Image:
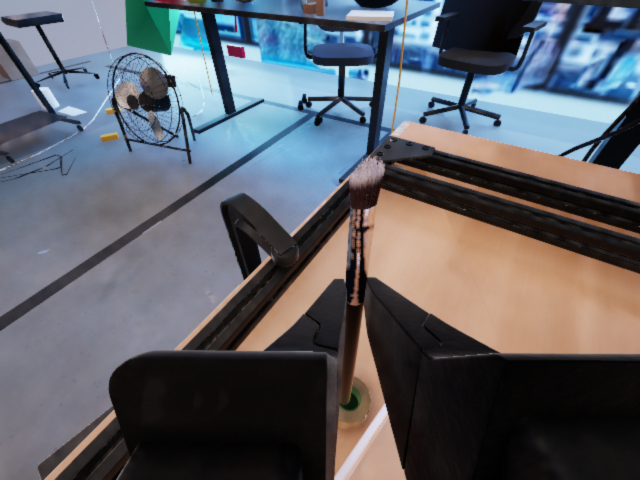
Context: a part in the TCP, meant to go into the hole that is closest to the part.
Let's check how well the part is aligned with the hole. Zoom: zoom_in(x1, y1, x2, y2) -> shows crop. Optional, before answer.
zoom_in(290, 350, 390, 450)
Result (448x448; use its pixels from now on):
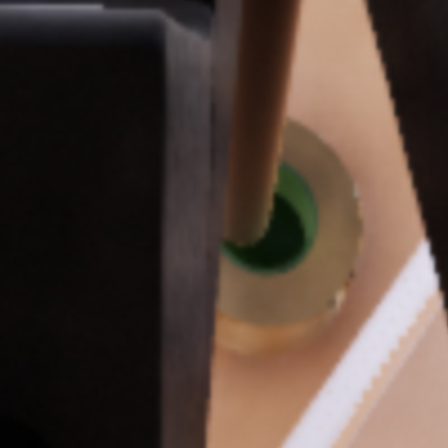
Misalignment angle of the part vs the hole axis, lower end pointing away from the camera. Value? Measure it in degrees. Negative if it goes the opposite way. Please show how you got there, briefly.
Lower end at (241, 222)
30 mm back along its center line: (254, 97)
If it were straight, that would be at (253, 137)
The difference has a component of 40.8 px away from the camera
At about 9.42 px/mm, that's 40.8 / 9.42 = 4.3 mm
Its top leans asin(4.3 / 30) = 8° that way, so its lower end points toward the camera
=> -8
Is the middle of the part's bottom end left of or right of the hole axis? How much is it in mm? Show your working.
Lower end at (241, 222), hole at (263, 214)
Gap along the axis ≈ 1.8 mm
Pushed straight in, it lands at (240, 226)
Its miss has a component of 20.6 px left
Scale that way ≈ 8.08 px/mm
Offset = 20.6 / 8.08 = 2.5 mm
=> left, 2.5 mm
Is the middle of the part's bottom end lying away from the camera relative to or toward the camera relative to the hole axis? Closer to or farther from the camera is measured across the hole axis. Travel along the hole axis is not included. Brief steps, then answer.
Lower end at (241, 222), hole at (263, 214)
Gap along the axis ≈ 1.8 mm
Pushed straight in, it lands at (240, 226)
Its miss has a component of 17.5 px toward the camera
Scale that way ≈ 8.59 px/mm
Offset = 17.5 / 8.59 = 2.0 mm
=> toward
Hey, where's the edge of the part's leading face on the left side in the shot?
(215, 215)
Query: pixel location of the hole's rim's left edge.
(215, 202)
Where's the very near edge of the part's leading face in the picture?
(236, 249)
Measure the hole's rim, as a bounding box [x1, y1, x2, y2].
[214, 162, 312, 269]
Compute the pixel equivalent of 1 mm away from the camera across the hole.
8.5
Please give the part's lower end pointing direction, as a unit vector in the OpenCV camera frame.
[0.00, 0.80, 0.61]
